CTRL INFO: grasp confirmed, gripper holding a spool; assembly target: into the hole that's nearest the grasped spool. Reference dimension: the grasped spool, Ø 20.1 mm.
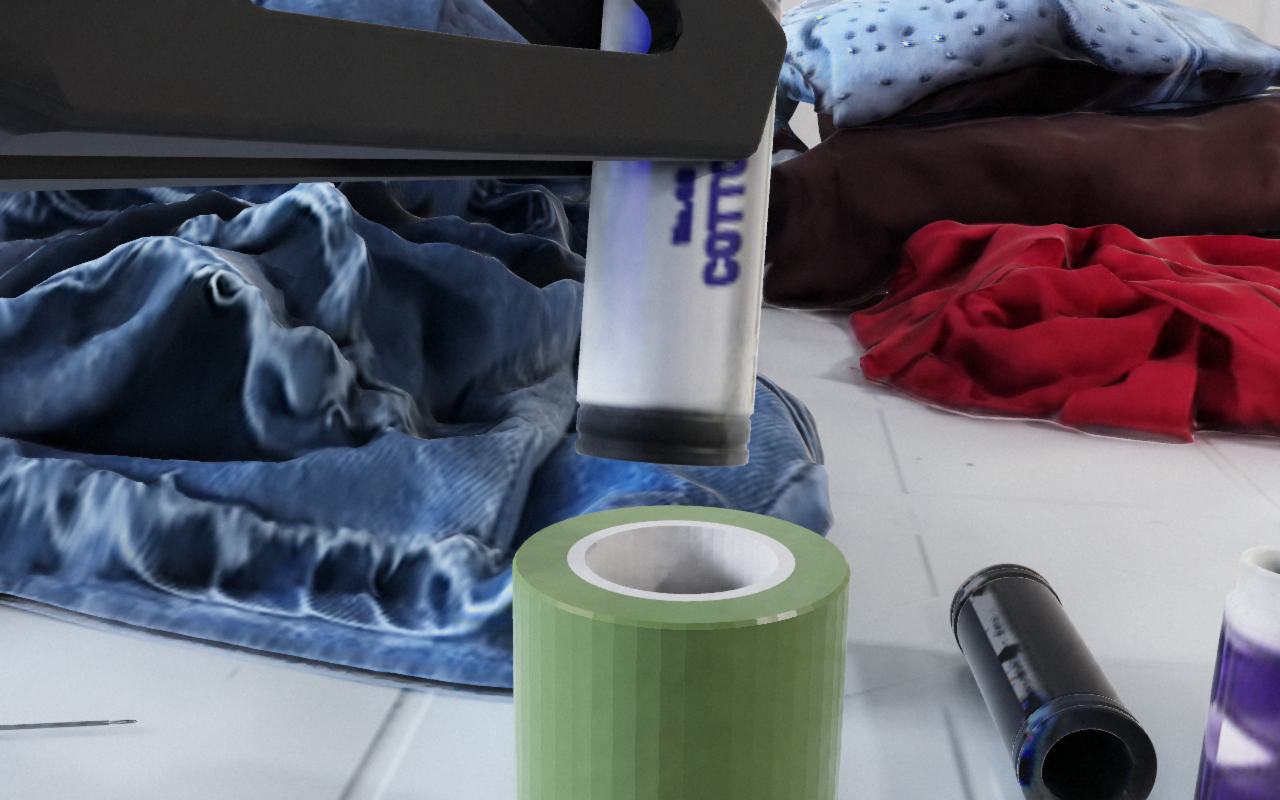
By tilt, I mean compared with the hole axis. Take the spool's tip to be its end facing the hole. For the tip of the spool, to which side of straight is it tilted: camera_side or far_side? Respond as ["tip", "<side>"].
["tip", "camera_side"]

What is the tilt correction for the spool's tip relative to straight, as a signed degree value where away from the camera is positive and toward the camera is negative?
+13°

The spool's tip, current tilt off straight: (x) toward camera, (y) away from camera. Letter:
x

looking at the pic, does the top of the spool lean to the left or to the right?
right

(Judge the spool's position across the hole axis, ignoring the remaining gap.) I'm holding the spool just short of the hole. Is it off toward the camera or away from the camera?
It's off toward the camera.

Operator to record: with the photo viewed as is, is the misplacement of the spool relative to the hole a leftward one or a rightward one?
Leftward

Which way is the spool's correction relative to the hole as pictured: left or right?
Right

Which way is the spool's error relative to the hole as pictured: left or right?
Left
